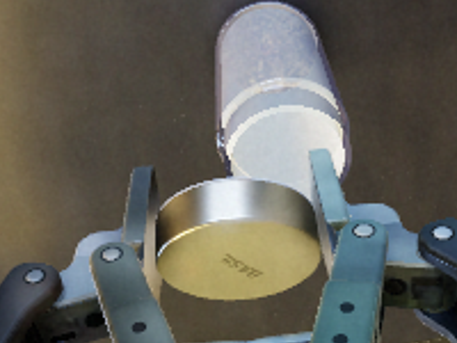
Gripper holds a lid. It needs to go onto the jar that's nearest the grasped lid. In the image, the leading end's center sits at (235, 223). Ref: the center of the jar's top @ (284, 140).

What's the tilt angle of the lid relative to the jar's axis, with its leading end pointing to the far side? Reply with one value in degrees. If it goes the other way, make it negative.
-19
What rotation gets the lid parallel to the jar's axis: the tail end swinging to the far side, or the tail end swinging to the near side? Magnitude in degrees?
Near side, 19 degrees
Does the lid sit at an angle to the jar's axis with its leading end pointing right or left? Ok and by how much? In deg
0 degrees
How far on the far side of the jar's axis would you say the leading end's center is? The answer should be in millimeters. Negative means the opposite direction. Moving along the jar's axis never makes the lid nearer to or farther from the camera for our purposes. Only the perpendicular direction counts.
3
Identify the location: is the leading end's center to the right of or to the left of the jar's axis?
Left
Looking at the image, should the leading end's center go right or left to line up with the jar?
Right
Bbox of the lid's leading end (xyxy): [155, 176, 314, 261]
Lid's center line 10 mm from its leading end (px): (238, 253)
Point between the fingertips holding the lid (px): (233, 182)
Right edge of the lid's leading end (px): (315, 214)
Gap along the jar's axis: 36 mm
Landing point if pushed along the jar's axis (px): (232, 154)
